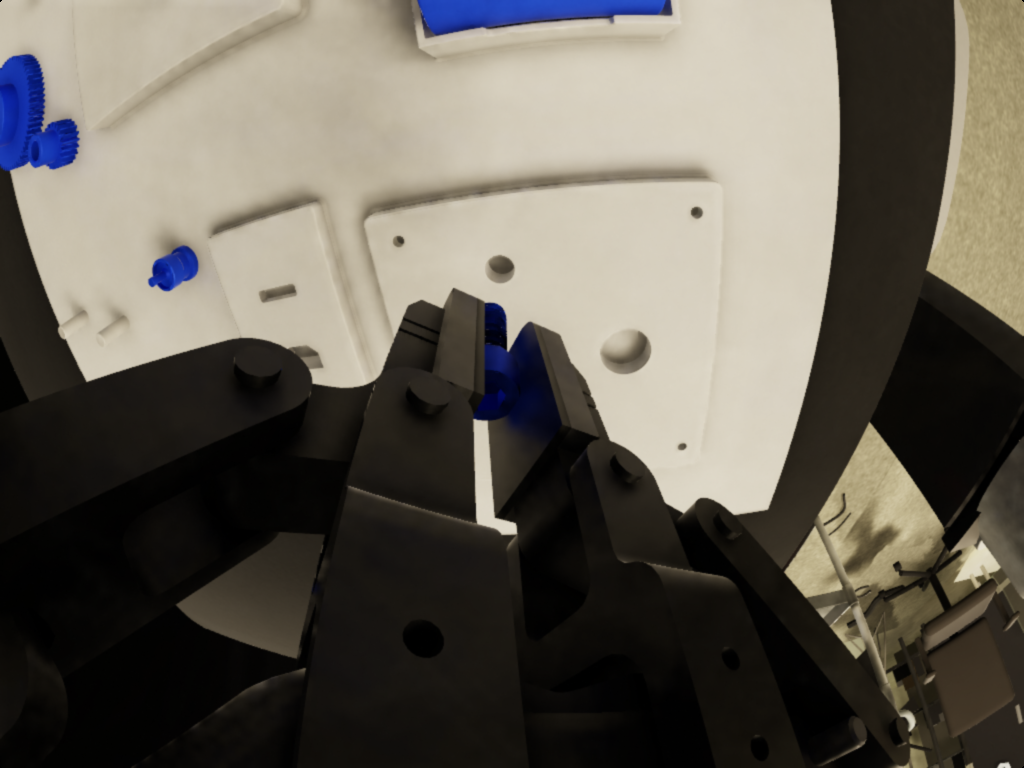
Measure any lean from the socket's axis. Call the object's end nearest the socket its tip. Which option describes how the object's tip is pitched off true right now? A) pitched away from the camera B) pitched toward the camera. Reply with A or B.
B
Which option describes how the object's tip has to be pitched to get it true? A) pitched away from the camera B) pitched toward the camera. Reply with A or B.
A
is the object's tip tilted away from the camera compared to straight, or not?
no
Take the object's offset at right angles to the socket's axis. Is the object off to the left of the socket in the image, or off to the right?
It's off to the right.
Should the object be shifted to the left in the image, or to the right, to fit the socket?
It should be shifted to the left.
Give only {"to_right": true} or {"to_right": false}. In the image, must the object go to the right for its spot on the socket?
{"to_right": false}
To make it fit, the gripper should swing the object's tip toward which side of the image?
Right
